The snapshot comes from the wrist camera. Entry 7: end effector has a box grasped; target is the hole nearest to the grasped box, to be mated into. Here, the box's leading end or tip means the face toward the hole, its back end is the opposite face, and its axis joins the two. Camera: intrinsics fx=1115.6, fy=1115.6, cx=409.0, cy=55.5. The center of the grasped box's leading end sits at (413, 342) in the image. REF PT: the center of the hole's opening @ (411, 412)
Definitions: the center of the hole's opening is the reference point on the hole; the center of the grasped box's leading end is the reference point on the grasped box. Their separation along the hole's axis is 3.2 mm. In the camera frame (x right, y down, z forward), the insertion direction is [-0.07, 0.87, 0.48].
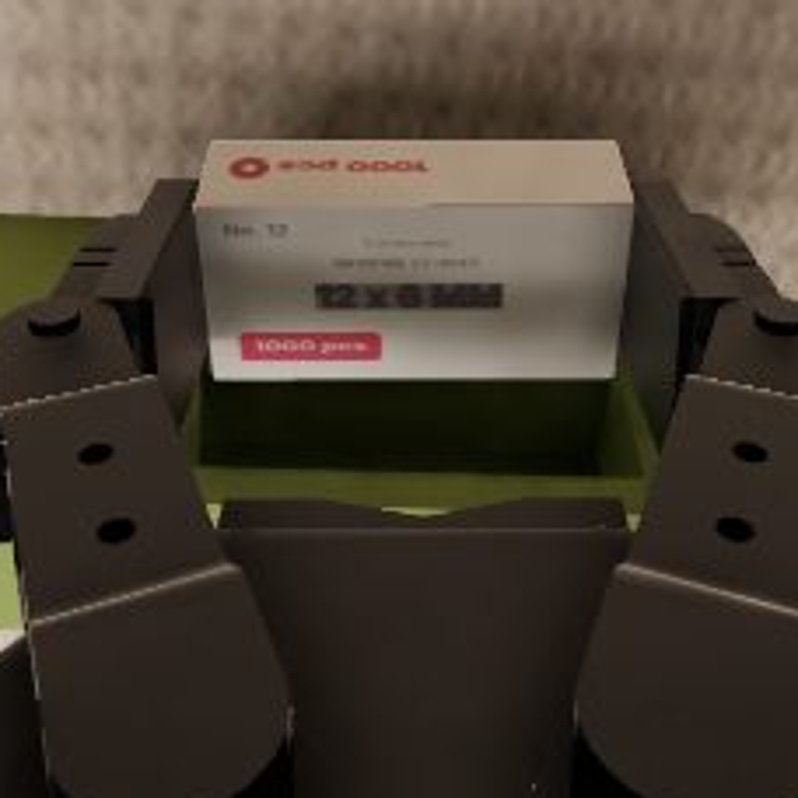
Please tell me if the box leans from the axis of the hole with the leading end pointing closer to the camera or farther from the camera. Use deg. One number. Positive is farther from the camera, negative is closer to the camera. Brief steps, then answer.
Leading end at (413, 342)
20 mm back along its center line: (413, 231)
If it were straight, that would be at (424, 230)
The difference has a component of 1.2 px closer to the camera
At about 4.57 px/mm, that's 1.2 / 4.57 = 0.3 mm
Its back end leans asin(0.3 / 20) = 1° that way, so its leading end points farther from the camera
Answer: 1
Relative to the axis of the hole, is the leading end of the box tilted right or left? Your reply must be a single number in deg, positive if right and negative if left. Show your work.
Leading end at (413, 342)
20 mm back along its center line: (413, 231)
If it were straight, that would be at (424, 230)
The difference has a component of 10.6 px left
At about 7.43 px/mm, that's 10.6 / 7.43 = 1.4 mm
Its back end leans asin(1.4 / 20) = 4° that way, so its leading end points right
Answer: 4
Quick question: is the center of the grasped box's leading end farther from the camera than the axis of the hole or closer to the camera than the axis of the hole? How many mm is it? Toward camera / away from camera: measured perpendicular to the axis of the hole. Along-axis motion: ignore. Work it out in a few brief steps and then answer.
Leading end at (413, 342), hole at (411, 412)
Gap along the axis ≈ 3.2 mm
Pushed straight in, it lands at (411, 359)
Its miss has a component of 53.2 px farther from the camera
Scale that way ≈ 5.23 px/mm
Offset = 53.2 / 5.23 = 10.2 mm
Answer: farther, 10.2 mm
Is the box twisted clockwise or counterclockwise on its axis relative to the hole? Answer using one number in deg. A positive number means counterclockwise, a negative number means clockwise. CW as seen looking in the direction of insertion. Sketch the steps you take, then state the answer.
Across its leading end, its midline runs from (220, 342) to (605, 341)
Matched to the hole, that would run from (219, 346) to (604, 338)
So it's rolled about 1° clockwise
Answer: -1
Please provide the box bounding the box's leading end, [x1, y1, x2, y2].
[212, 306, 614, 381]
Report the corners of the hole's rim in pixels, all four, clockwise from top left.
(198, 352), (615, 366), (645, 478), (177, 466)
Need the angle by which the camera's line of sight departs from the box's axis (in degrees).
47°
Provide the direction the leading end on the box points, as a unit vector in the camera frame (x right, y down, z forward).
[0.00, 0.87, 0.49]
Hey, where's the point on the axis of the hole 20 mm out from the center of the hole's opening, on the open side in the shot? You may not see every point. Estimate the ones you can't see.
(423, 300)
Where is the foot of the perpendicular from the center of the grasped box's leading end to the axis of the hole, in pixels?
(413, 395)
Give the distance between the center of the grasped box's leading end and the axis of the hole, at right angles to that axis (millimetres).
10.2 mm
